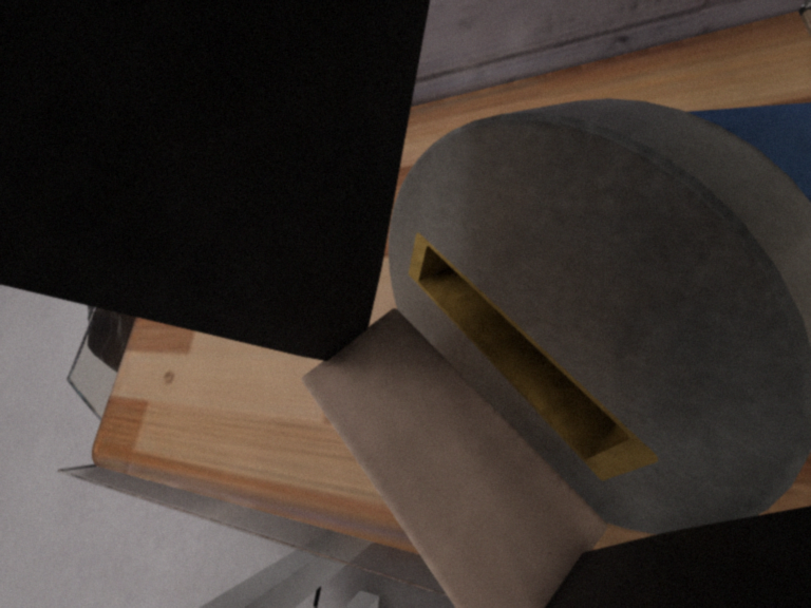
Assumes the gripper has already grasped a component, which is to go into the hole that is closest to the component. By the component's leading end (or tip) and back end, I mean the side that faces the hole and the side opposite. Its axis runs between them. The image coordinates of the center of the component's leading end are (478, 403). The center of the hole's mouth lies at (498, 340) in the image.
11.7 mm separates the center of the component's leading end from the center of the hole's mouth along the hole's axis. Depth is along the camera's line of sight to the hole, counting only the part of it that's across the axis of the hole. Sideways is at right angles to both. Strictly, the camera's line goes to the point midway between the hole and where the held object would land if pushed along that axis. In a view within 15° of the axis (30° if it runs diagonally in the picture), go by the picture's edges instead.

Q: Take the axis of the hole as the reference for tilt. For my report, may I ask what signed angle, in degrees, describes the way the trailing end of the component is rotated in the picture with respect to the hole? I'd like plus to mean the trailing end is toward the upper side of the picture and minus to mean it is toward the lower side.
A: -6.5°
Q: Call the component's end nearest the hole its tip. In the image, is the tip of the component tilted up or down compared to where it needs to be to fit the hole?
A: up
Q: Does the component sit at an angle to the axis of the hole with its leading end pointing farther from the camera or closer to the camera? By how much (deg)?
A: 13.1 deg closer
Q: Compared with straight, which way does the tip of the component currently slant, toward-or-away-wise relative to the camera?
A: Toward the camera
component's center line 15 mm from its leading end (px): (430, 449)
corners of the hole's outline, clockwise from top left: (427, 244), (632, 438), (585, 459), (418, 281)
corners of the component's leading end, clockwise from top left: (394, 304), (613, 526), (579, 519), (398, 329)
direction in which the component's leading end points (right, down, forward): [0.76, -0.58, 0.29]
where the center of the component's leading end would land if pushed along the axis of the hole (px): (511, 377)
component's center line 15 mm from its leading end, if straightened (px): (429, 441)
